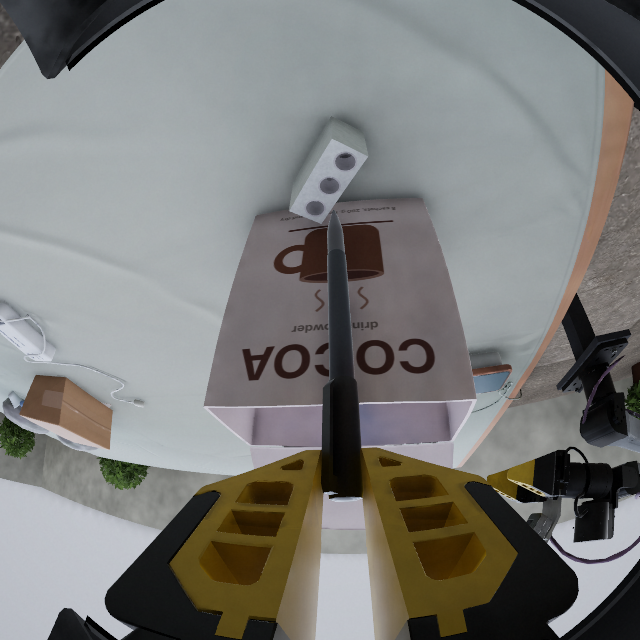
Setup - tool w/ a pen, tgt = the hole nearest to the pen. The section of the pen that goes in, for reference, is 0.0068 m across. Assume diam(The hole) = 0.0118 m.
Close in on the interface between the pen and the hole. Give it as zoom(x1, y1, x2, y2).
zoom(280, 150, 390, 260)
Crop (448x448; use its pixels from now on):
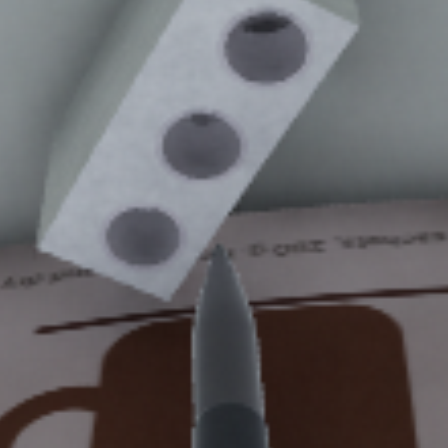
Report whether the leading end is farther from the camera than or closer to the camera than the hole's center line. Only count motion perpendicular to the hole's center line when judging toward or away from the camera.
Farther
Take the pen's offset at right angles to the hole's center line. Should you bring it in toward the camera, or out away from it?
In toward the camera
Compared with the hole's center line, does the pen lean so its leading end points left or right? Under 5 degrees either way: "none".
none
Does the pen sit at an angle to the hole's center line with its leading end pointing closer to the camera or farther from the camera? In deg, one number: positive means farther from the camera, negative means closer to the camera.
+5
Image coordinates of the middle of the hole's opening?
(201, 147)
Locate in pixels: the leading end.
(219, 245)
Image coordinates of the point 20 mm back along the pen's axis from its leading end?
(223, 325)
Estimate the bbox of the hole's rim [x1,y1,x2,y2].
[161, 113, 240, 179]
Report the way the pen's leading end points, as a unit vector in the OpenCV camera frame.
[0.01, -0.77, 0.64]
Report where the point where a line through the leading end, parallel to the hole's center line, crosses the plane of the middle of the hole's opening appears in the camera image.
(218, 162)
